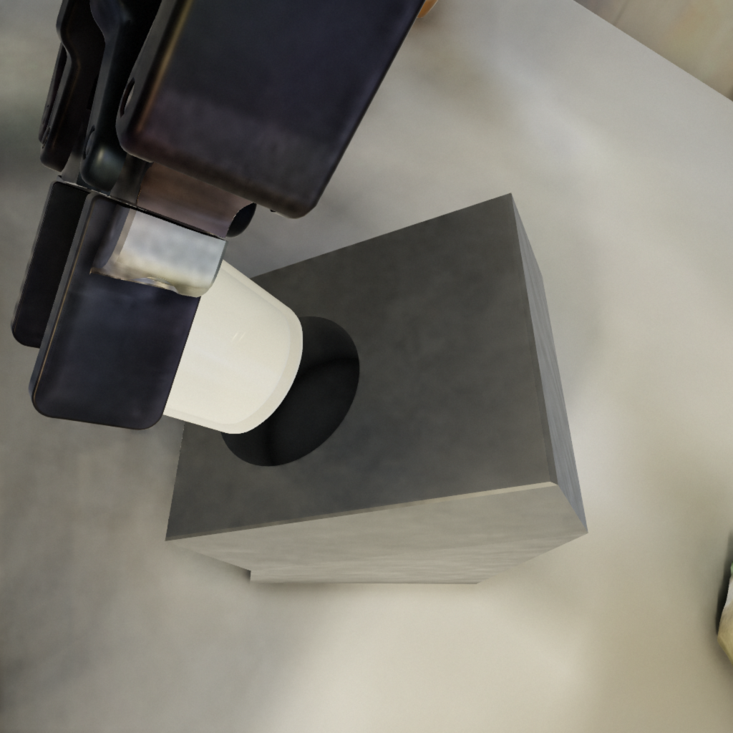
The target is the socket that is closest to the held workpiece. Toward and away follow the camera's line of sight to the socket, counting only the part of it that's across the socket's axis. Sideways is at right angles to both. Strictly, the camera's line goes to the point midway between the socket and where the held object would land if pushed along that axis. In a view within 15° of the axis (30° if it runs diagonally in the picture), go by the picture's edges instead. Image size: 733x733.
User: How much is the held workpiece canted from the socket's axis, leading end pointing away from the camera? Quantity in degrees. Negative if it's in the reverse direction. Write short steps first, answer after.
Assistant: If it were straight, the held workpiece would be seen about 46° from end-on
It's seen about 60° from end-on
Its tail end leans 60 - 46 = 14° farther from the camera, so its leading end points closer to the camera
Answer: -14

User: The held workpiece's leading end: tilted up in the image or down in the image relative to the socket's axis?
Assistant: Up

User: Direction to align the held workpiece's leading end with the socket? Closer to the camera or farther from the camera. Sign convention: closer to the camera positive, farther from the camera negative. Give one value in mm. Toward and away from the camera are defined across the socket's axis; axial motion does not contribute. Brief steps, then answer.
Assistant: Leading end at [261, 371], socket at [285, 387]
Gap along the axis ≈ 5.8 mm
Pushed straight in, it lands at [274, 382]
Its miss has a component of 11.7 px farther from the camera
Scale that way ≈ 2.89 px/mm
Offset = 11.7 / 2.89 = 4.0 mm
Answer: 4.0
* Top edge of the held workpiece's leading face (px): [295, 313]
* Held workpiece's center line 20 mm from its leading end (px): [192, 337]
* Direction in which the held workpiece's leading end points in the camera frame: [0.68, 0.40, 0.61]
